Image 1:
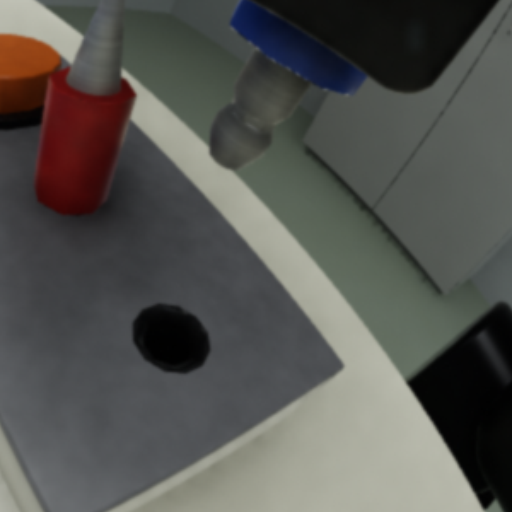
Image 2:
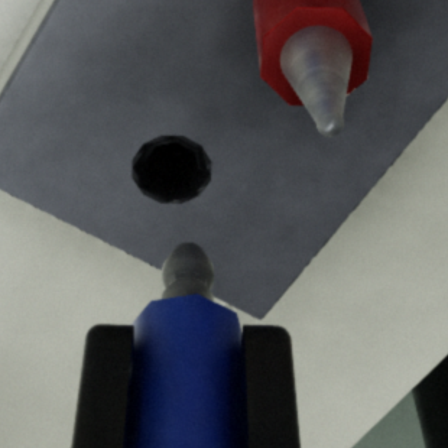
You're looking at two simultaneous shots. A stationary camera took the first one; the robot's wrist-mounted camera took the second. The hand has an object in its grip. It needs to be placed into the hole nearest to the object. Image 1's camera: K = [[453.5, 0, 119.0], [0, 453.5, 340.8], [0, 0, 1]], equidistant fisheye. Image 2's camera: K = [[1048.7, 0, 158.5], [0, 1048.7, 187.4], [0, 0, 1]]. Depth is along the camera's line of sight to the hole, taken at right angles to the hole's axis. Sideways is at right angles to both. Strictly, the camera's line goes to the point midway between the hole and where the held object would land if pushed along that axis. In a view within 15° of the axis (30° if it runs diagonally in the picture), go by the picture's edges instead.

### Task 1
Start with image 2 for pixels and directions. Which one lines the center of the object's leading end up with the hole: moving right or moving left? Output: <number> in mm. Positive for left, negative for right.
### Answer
3
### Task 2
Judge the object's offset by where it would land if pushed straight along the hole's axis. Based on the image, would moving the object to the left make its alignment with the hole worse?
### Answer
No
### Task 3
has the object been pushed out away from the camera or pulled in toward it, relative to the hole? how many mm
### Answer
pulled in toward the camera, 6 mm
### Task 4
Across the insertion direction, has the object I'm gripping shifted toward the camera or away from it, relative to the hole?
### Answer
It has shifted toward the camera.
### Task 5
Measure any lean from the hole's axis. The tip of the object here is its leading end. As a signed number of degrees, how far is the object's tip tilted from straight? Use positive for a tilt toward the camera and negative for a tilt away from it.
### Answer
+6°
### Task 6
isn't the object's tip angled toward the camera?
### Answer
yes
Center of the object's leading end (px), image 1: [224, 159]
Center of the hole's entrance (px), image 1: [172, 337]
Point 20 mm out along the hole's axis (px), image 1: [213, 265]
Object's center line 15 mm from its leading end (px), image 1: [279, 72]
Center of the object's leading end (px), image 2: [188, 253]
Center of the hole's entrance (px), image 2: [171, 170]
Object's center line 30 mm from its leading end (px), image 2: [185, 399]
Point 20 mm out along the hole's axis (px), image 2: [168, 229]
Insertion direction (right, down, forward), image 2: [0.03, -0.53, 0.85]
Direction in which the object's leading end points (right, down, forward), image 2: [0.04, -0.61, 0.79]
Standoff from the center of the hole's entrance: 35 mm
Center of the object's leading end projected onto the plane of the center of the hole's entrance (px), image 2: [190, 144]
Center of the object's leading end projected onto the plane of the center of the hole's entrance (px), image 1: [153, 309]
